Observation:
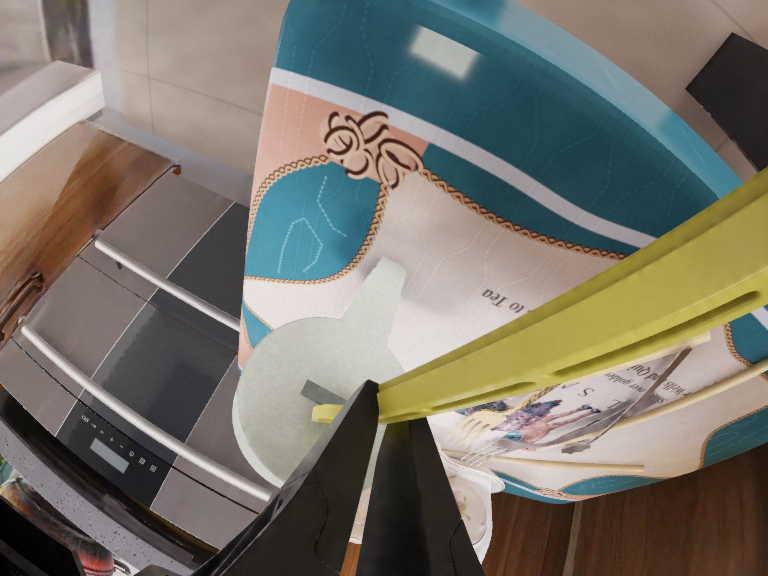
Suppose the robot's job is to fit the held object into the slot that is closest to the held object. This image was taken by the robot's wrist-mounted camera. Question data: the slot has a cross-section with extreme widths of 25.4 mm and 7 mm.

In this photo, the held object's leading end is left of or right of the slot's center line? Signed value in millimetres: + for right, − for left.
2
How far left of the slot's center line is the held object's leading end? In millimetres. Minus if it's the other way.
-2
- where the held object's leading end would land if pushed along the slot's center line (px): (336, 420)
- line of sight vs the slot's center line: 22.2°
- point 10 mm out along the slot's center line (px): (341, 396)
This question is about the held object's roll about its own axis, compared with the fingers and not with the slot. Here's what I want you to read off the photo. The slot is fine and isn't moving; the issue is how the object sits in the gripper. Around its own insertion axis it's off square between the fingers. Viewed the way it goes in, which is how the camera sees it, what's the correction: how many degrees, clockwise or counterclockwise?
14.3 degrees clockwise
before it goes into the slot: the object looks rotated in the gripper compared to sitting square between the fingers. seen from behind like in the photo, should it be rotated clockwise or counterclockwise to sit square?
clockwise
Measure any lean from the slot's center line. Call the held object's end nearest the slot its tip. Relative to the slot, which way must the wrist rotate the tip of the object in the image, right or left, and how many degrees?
Left, 2.3 degrees
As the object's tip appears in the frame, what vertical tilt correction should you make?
Tip tilted down
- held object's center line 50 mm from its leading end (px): (391, 404)
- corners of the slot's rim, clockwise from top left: (307, 378), (364, 409), (357, 424), (299, 394)
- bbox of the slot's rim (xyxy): [299, 378, 364, 424]
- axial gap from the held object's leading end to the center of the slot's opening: 2 mm
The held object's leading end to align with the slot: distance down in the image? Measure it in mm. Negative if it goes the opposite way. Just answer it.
-7
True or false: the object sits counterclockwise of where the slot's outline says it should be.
True.
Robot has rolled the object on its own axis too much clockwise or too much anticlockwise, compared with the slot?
anticlockwise
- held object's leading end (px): (337, 419)
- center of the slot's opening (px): (332, 402)
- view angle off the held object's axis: 16.4°
